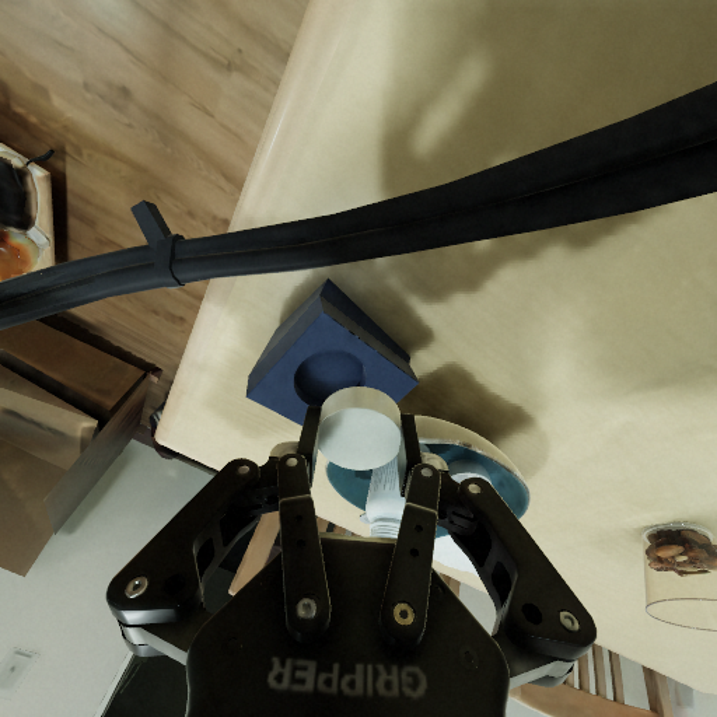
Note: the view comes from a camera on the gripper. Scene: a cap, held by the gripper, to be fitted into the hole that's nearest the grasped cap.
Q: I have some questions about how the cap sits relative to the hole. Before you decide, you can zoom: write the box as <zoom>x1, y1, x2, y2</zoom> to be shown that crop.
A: <zoom>260, 310, 460, 510</zoom>
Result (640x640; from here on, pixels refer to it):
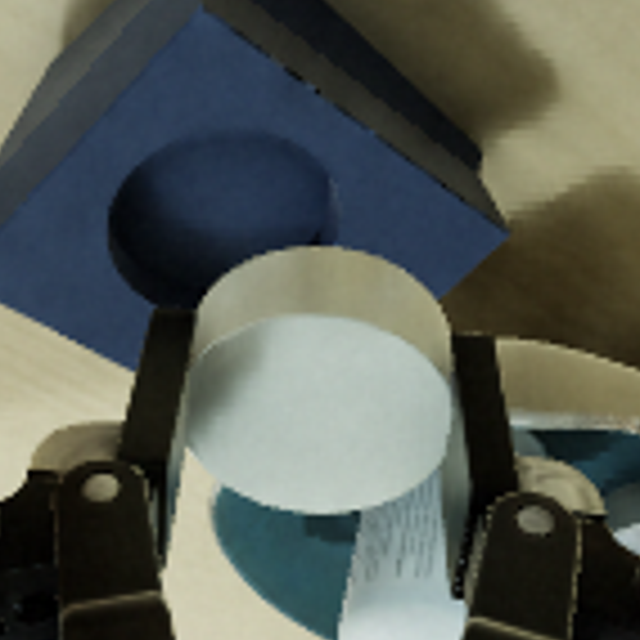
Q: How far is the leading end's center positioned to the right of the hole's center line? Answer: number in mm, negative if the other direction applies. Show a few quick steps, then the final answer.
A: Leading end at x=320, y=349, hole at x=225, y=228
Gap along the axis ≈ 35.7 mm
Pushed straight in, it lands at x=286, y=225
Its miss has a component of 59.1 px right
Scale that way ≈ 5.17 px/mm
Offset = 59.1 / 5.17 = 11.4 mm
Answer: 11.4
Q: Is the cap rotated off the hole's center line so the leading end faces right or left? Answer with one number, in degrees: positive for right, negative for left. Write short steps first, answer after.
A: Leading end at x=320, y=349
10 mm back along its center line: x=318, y=391
If it were straight, that would be at x=331, y=391
The difference has a component of 13.6 px left
At about 6.2 px/mm, that's 13.6 / 6.2 = 2.2 mm
Its back end leans asin(2.2 / 10) = 13° that way, so its leading end points right
Answer: 13
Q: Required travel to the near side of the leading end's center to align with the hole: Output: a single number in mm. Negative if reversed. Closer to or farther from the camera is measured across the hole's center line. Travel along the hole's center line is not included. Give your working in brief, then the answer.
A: Leading end at x=320, y=349, hole at x=225, y=228
Gap along the axis ≈ 35.7 mm
Pushed straight in, it lands at x=286, y=225
Its miss has a component of 11.6 px to the far side
Scale that way ≈ 4.09 px/mm
Offset = 11.6 / 4.09 = 2.8 mm
Answer: 2.8
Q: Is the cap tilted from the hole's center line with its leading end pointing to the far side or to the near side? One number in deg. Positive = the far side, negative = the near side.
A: 3
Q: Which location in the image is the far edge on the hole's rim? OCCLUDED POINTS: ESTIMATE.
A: x=248, y=313
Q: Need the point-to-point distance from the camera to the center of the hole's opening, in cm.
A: 21.7 cm
